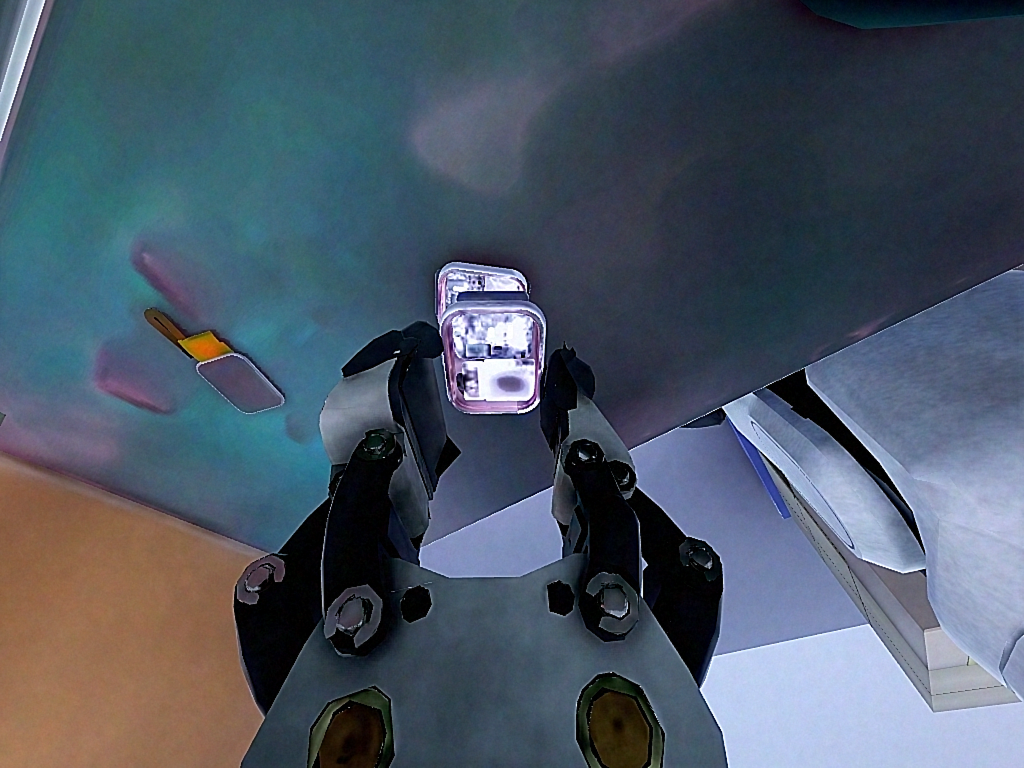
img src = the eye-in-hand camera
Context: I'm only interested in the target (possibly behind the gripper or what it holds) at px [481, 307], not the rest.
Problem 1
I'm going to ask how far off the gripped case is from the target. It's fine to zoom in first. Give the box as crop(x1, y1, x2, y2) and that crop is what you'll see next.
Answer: crop(350, 180, 620, 450)
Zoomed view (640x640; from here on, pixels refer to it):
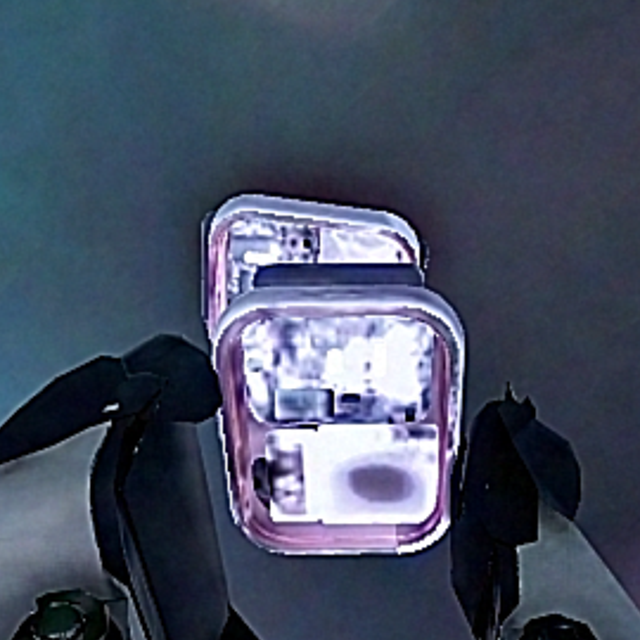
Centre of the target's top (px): (310, 302)
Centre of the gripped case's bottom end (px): (342, 405)
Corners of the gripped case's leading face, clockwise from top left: (228, 261), (447, 260), (436, 523), (256, 525)
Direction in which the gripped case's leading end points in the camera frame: [-0.02, -0.54, 0.84]
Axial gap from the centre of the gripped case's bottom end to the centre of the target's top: 48.1 mm
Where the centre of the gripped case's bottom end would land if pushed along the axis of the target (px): (347, 286)
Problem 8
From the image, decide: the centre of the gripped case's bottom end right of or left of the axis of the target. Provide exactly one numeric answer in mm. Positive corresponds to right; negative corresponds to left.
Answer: +7.6
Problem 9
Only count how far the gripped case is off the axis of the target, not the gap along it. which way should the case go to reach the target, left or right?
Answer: left
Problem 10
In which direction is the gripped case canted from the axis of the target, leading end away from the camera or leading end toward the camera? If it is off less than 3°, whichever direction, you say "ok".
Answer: Away
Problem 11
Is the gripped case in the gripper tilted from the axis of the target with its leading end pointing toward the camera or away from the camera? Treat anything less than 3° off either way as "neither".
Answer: Away
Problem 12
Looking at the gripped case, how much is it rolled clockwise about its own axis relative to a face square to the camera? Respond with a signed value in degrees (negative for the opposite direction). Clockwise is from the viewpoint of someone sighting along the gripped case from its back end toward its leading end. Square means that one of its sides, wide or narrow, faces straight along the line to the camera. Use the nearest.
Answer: -5
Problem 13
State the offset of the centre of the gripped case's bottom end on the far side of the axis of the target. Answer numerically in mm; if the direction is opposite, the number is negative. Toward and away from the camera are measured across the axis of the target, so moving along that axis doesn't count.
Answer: -4.4
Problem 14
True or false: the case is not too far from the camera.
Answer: True
